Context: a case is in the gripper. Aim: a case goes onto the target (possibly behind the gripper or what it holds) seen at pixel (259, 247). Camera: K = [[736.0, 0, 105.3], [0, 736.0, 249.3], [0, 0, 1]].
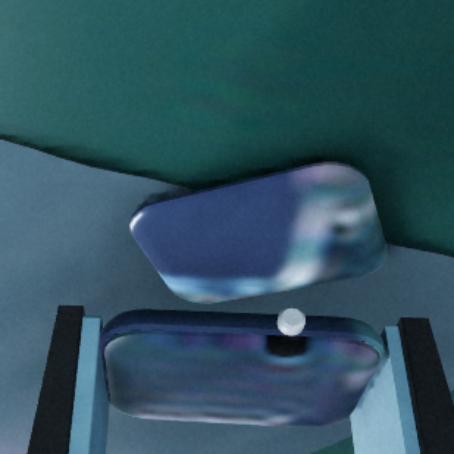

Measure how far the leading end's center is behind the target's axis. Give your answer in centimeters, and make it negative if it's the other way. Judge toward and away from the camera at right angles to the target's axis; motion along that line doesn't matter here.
-0.80
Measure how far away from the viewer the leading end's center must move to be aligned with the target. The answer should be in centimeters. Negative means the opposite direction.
0.80
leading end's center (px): (233, 353)
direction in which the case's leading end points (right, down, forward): [0.08, -0.82, 0.57]
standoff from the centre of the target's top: 2.80 cm
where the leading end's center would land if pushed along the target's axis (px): (229, 224)
